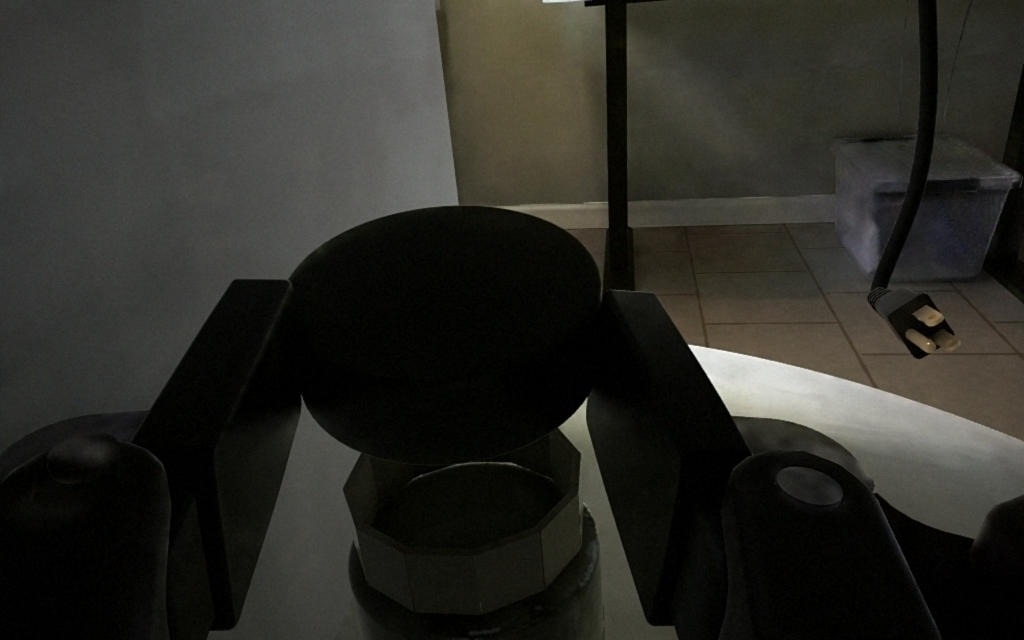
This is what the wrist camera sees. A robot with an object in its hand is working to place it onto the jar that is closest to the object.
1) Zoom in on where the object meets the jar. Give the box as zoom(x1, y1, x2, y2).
zoom(200, 180, 620, 600)
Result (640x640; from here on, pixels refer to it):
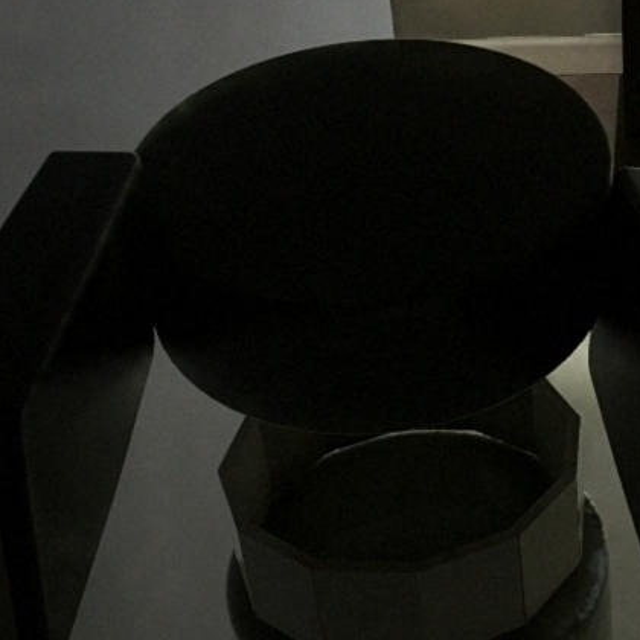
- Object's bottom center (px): (382, 271)
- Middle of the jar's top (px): (400, 443)
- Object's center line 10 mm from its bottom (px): (370, 188)
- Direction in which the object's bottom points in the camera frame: [0.06, 0.80, 0.60]
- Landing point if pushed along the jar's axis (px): (404, 443)

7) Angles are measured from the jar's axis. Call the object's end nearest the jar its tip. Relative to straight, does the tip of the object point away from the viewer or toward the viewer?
away

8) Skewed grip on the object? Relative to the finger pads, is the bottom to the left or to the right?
Right
